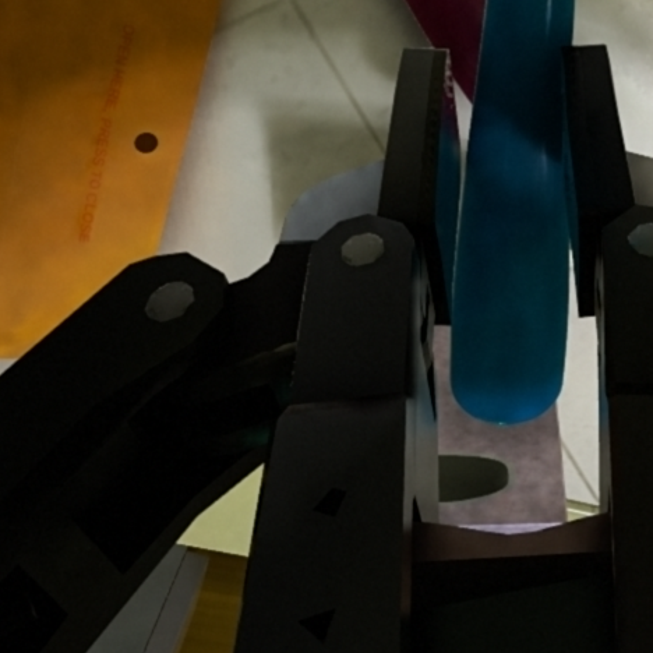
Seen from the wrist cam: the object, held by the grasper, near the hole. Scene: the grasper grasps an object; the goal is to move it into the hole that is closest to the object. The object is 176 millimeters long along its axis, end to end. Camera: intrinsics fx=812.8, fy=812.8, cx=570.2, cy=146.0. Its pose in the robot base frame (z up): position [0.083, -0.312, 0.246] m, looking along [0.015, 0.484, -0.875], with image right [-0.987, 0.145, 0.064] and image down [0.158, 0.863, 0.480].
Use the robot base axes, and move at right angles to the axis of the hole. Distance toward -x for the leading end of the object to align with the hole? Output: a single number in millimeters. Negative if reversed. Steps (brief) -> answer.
Move to the right ≈ -12.6 mm, along [-0.98, 0.22, -0.02]
Move away from the viewer ≈ -4.1 mm, along [0.02, 0.00, -1.00]
x: -12.6 × -0.98 + -4.1 × 0.02 = 12.3 mm
Answer: -12.3
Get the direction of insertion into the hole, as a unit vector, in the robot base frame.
[0.22, 0.98, 0.00]
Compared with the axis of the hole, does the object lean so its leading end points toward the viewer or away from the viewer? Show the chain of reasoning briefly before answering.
Leading end at (506, 418)
50 mm back along its center line: (515, 224)
If it were straight, that would be at (515, 216)
The difference has a component of 7.9 px toward the viewer
At about 3.18 px/mm, that's 7.9 / 3.18 = 2.5 mm
Its back end leans asin(2.5 / 50) = 3° that way, so its leading end points away from the viewer
Answer: Away
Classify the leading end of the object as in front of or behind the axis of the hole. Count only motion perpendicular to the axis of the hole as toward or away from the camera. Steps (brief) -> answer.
Leading end at (506, 418), hole at (443, 478)
Gap along the axis ≈ 12.7 mm
Pushed straight in, it lands at (504, 460)
Its miss has a component of 16.1 px away from the viewer
Scale that way ≈ 3.91 px/mm
Offset = 16.1 / 3.91 = 4.1 mm
Answer: Behind
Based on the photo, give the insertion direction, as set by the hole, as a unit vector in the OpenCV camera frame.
[-0.07, 0.88, 0.48]
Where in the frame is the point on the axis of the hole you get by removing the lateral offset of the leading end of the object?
(443, 434)
